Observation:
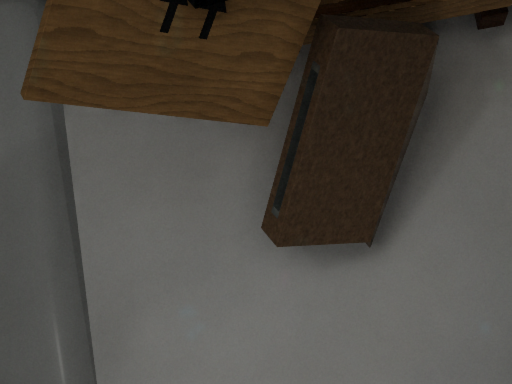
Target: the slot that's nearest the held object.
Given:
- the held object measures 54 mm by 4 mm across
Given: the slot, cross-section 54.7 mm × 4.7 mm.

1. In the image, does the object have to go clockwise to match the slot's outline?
No.

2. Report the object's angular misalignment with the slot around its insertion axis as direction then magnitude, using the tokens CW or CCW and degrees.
CW 5

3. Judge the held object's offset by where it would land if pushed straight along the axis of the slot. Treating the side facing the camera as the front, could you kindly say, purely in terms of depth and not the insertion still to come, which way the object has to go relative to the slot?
Toward the back

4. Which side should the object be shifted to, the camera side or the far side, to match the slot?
The far side, 6.7 mm.

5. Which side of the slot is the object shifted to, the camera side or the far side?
The camera side, 6.7 mm.

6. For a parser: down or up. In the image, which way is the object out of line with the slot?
up

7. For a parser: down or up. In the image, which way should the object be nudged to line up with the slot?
down

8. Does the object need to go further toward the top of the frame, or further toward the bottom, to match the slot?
Further toward the bottom

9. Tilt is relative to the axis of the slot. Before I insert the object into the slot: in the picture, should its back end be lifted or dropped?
Dropped

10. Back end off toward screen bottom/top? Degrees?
Toward screen top, 5°

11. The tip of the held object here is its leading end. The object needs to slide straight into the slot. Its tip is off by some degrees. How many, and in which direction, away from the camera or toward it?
4 degrees, away from the camera.

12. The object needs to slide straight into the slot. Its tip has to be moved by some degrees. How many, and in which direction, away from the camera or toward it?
4 degrees, toward the camera.
